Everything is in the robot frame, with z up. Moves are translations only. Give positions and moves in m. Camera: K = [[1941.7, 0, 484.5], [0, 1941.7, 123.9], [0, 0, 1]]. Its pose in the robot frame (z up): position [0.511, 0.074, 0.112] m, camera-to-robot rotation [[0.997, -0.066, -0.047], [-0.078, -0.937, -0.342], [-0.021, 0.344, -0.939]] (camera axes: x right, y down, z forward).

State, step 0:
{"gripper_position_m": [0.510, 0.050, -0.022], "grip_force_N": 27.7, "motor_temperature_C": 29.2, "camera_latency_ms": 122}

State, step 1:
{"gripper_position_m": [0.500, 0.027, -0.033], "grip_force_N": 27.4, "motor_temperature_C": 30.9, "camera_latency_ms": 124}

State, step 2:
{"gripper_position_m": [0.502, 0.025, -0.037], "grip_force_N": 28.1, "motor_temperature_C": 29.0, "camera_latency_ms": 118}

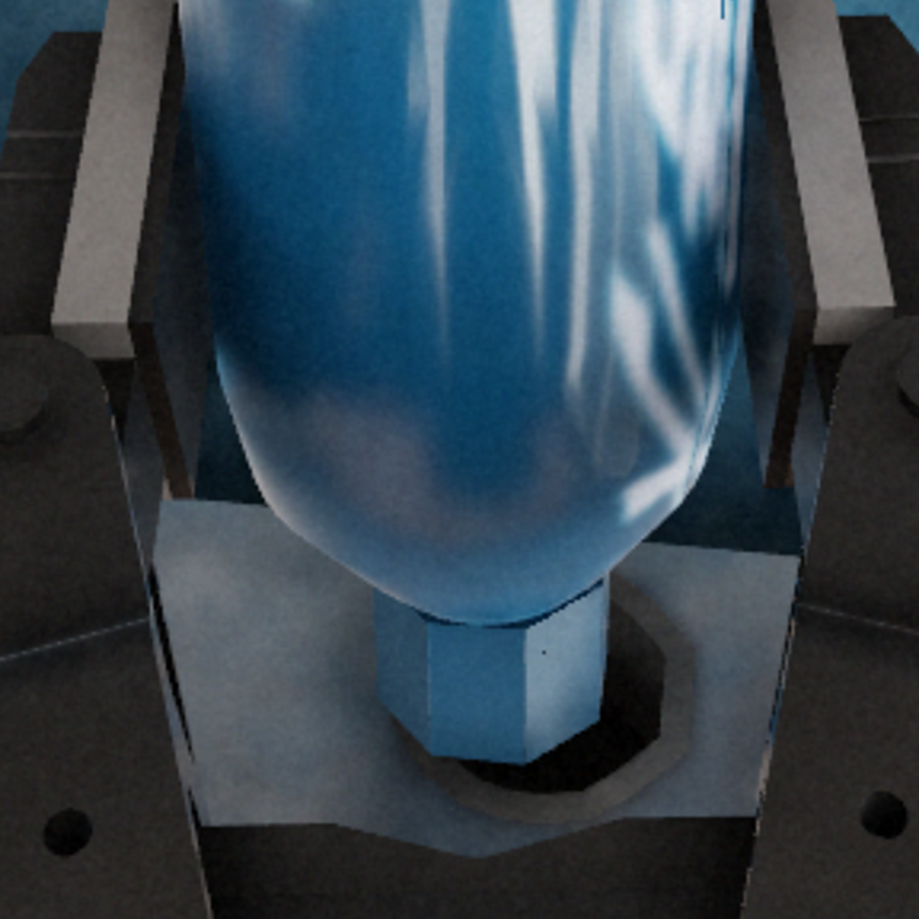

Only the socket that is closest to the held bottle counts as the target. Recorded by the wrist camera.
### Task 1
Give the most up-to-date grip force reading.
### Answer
28.1 N

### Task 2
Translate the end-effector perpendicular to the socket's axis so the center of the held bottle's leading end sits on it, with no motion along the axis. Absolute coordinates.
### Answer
[0.507, 0.025, -0.038]

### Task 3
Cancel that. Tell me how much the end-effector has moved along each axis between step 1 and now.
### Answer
[0.002, -0.002, -0.004]
